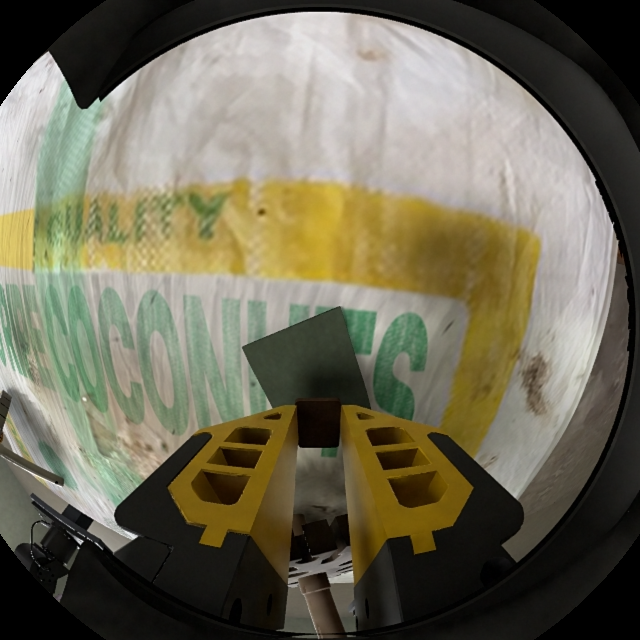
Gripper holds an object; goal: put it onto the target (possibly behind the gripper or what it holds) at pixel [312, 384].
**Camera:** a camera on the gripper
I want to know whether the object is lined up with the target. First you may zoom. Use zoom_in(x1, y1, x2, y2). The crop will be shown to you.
zoom_in(140, 240, 420, 520)
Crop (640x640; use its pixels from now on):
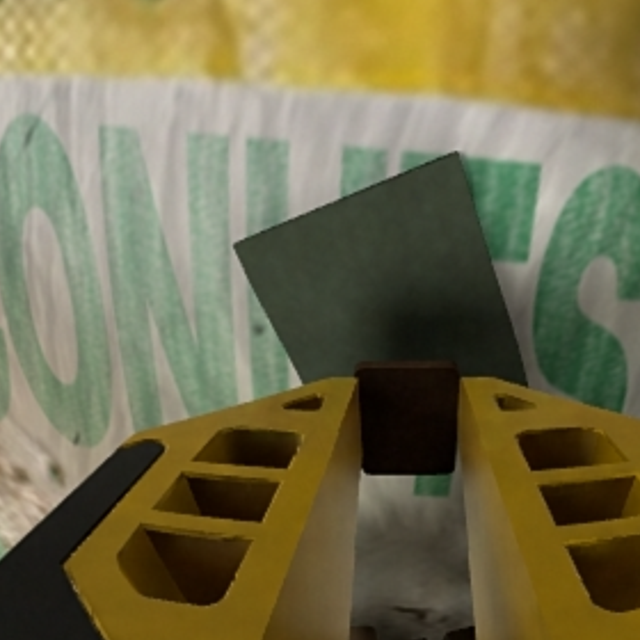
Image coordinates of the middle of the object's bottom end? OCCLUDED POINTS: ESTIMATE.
(407, 418)
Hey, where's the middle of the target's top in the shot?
(393, 330)
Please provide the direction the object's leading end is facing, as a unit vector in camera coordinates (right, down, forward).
[0.00, -0.33, 0.94]
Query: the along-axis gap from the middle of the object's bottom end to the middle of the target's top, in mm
26.0 mm
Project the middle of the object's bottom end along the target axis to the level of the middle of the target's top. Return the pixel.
(408, 339)
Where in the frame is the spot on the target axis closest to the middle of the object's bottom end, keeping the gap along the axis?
(389, 408)
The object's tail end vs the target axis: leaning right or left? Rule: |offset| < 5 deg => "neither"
neither
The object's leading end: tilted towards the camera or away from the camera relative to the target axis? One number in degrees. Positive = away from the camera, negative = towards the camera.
-4
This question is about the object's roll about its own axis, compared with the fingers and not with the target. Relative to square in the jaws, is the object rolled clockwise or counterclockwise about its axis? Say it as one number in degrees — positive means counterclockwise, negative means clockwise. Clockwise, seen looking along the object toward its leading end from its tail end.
0
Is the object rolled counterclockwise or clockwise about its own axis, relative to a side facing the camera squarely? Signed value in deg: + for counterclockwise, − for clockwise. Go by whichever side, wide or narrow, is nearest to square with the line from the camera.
1
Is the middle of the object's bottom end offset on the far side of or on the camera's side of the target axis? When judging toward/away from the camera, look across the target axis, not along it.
far side
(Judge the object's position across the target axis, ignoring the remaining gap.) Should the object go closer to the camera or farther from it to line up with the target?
Closer
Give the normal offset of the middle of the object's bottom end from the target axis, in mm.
3.6 mm
